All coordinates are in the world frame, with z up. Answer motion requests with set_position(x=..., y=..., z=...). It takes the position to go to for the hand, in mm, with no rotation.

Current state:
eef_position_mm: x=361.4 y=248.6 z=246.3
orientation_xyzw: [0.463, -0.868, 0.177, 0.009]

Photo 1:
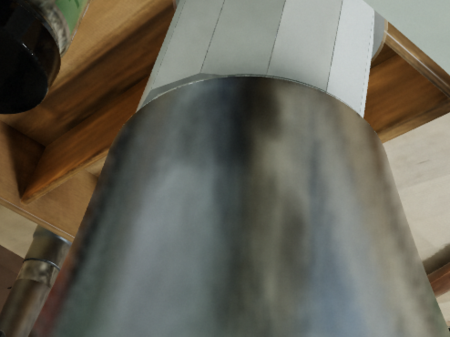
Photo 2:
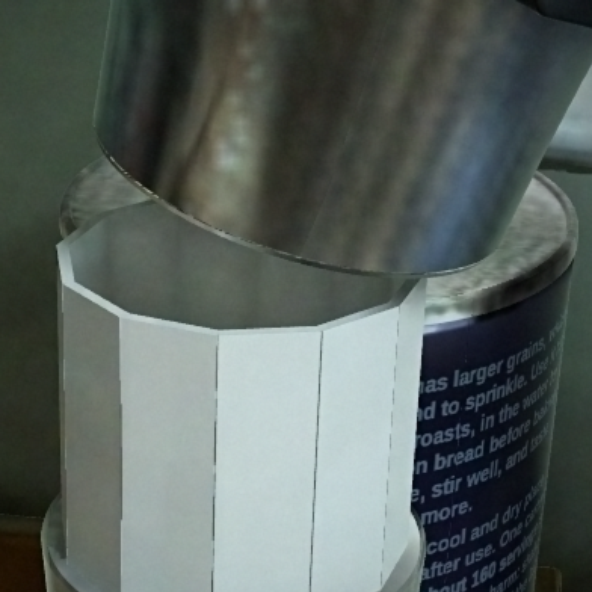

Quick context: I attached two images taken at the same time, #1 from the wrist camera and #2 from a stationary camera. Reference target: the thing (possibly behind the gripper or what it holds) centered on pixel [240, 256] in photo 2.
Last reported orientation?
[0.463, -0.868, 0.177, 0.009]

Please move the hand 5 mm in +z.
set_position(x=361.4, y=248.6, z=251.3)
